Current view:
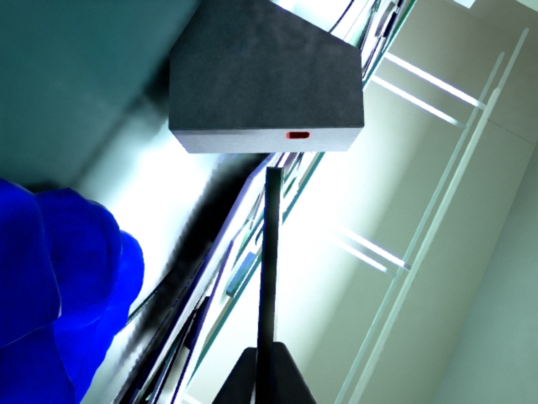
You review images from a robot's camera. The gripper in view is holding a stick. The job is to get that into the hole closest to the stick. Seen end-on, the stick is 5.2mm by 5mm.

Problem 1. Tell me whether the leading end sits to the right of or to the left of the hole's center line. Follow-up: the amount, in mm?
7 mm left
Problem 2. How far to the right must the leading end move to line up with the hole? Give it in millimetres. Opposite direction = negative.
7
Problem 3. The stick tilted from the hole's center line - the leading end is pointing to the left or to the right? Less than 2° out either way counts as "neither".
right
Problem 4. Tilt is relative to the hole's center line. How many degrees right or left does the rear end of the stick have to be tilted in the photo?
4° right.
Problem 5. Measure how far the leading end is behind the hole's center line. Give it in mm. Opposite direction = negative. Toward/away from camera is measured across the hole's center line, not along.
-4
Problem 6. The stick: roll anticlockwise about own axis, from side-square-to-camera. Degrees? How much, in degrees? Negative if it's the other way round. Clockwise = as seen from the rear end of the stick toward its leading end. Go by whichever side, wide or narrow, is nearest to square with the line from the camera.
2
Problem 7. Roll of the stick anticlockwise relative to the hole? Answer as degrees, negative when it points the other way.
2
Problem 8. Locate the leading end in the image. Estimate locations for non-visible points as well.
[275, 168]
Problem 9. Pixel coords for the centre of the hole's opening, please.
[297, 135]
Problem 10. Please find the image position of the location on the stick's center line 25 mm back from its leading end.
[271, 254]
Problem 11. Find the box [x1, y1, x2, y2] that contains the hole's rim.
[286, 131, 309, 138]
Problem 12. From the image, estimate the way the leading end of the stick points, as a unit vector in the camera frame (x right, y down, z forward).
[0.05, -0.99, 0.14]
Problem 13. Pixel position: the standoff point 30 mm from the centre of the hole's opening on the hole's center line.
[300, 234]
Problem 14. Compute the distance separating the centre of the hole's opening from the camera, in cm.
12.5 cm
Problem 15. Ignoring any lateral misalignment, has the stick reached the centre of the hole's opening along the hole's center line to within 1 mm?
no
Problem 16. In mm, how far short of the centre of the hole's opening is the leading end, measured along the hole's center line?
11 mm
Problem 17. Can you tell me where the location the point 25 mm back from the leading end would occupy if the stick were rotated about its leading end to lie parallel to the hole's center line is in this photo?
[276, 254]
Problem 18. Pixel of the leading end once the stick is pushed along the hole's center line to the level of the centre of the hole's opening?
[274, 131]
